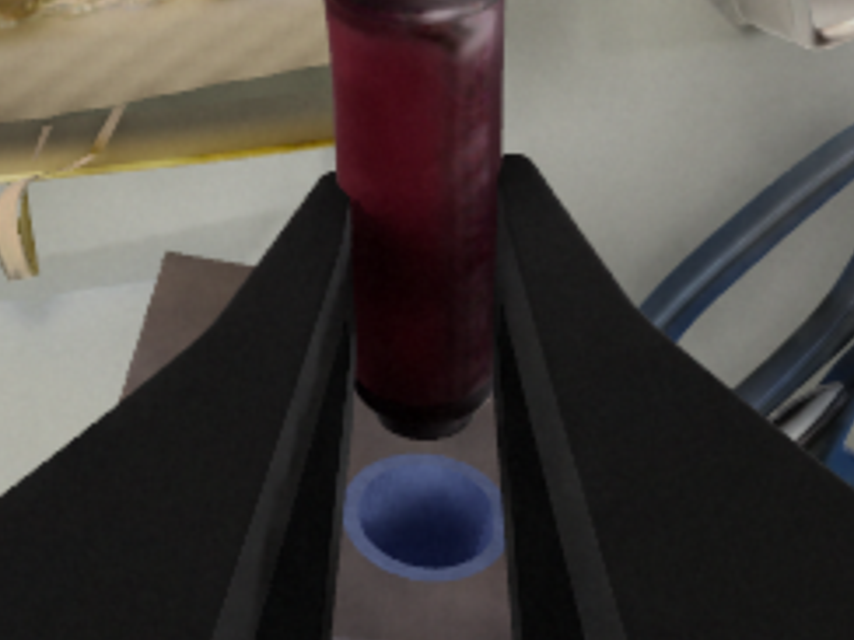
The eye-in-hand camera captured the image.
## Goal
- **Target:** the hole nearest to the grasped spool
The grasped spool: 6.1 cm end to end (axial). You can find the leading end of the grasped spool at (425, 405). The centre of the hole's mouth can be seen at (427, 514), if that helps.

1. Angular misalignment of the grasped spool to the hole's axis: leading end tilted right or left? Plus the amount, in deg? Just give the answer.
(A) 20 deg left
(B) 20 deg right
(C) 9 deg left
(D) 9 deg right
D
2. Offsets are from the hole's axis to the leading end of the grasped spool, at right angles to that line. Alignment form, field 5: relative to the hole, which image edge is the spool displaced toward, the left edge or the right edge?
Left edge
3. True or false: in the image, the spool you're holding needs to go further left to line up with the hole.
False
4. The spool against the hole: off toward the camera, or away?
toward the camera
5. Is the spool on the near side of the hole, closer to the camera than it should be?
Yes
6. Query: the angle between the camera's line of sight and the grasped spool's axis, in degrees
43
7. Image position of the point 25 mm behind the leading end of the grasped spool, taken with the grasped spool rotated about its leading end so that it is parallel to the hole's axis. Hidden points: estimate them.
(461, 243)
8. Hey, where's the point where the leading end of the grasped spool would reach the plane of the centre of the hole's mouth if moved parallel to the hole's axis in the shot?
(398, 523)
